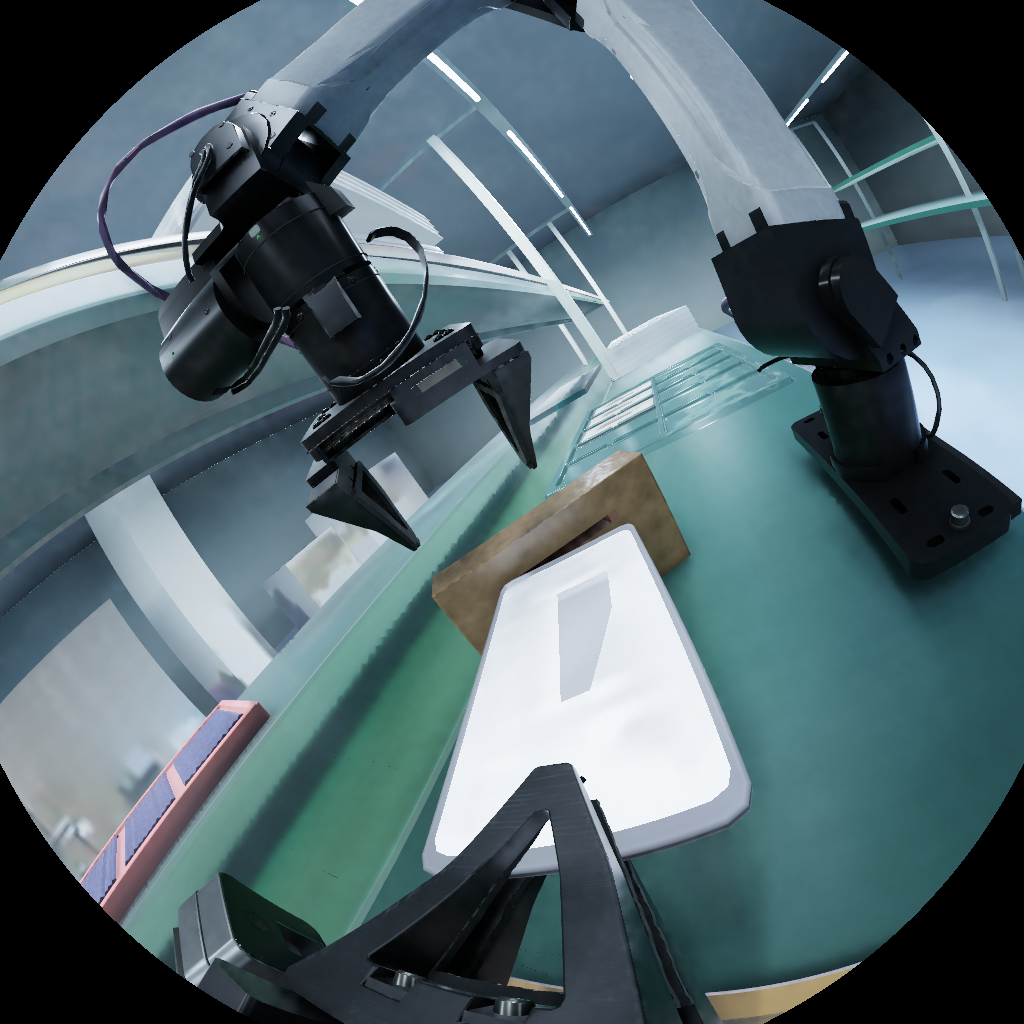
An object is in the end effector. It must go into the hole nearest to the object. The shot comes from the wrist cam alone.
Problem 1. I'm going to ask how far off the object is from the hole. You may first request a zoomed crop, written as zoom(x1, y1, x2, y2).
zoom(430, 340, 940, 850)
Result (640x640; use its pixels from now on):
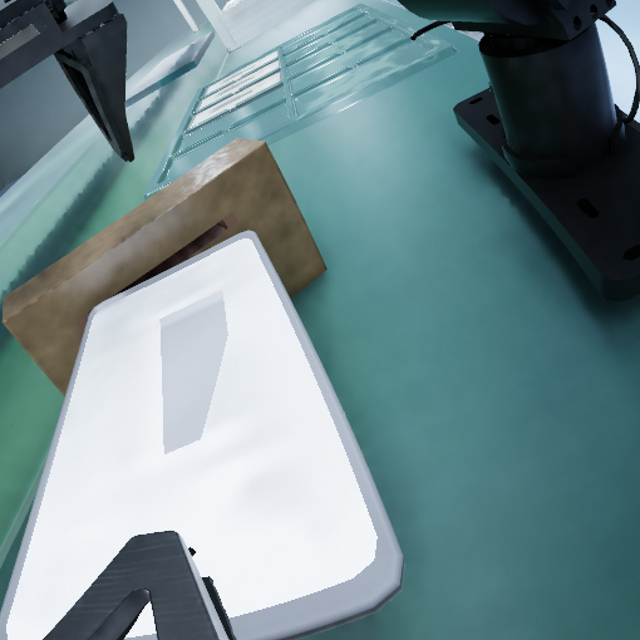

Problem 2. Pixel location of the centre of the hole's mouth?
(158, 271)

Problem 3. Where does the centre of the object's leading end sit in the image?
(172, 272)

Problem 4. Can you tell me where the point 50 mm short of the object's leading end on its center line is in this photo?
(173, 327)

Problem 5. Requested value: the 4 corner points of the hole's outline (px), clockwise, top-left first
(85, 314), (222, 219), (228, 228), (92, 323)

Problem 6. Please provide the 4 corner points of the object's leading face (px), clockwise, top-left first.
(98, 303), (244, 230), (248, 238), (103, 310)

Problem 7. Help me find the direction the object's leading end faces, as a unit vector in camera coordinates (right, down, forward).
[0.11, -0.30, 0.95]

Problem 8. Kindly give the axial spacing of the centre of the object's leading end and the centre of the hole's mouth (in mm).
26.8 mm

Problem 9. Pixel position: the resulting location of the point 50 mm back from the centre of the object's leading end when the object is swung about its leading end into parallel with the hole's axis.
(212, 313)

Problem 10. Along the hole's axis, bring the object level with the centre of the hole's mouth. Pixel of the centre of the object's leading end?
(156, 256)

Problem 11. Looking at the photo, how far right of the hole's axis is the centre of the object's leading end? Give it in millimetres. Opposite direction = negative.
-1.3

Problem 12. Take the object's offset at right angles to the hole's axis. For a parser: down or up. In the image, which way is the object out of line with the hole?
up

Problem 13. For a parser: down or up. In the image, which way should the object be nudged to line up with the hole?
down

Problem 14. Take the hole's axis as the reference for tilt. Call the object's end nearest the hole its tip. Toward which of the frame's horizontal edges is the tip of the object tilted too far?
Toward the top edge

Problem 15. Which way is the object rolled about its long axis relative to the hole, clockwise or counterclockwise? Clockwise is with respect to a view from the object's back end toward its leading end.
clockwise

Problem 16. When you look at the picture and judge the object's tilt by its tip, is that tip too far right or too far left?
The tip is too far right.
